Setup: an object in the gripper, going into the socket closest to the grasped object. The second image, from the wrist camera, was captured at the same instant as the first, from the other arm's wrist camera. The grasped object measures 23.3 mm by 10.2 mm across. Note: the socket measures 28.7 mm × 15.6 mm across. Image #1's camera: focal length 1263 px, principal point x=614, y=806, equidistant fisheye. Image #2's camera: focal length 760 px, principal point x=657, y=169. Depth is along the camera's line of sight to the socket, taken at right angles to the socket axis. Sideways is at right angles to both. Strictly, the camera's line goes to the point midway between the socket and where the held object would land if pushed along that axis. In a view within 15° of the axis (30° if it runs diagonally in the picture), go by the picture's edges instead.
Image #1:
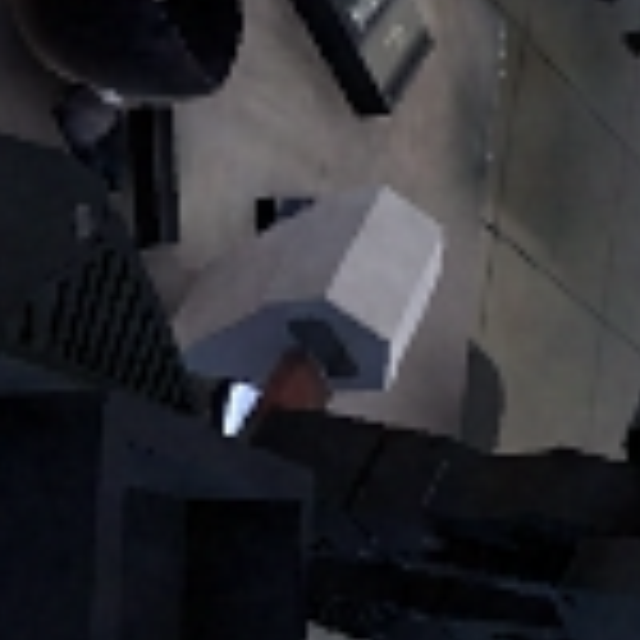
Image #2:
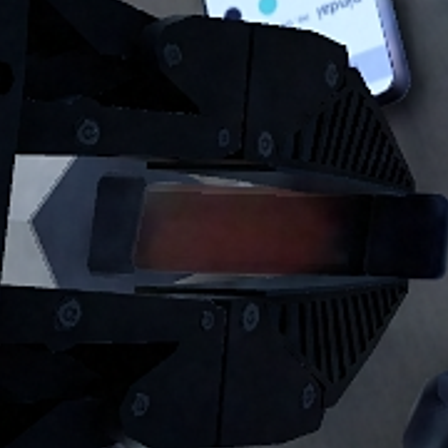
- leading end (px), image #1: x=313, y=367
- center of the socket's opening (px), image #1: x=323, y=348
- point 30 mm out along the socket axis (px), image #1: x=287, y=424
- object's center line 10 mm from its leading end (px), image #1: x=298, y=392
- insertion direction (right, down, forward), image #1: [0.24, -0.91, 0.34]
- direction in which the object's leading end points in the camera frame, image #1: [0.35, -0.89, 0.28]
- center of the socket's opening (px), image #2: x=118, y=225
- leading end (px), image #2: x=144, y=226
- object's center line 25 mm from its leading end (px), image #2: x=235, y=229
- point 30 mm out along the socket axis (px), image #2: x=218, y=229
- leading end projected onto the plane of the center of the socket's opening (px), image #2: x=119, y=225
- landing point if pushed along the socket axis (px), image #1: x=322, y=348

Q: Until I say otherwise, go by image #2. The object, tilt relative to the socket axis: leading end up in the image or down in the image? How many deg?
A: 1° down

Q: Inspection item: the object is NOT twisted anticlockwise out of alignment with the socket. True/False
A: True

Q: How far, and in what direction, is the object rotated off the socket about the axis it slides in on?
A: 7 degrees clockwise

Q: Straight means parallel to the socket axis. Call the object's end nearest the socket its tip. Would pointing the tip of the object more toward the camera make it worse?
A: Yes

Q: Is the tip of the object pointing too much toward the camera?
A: Yes

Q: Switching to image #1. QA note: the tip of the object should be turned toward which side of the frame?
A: Left
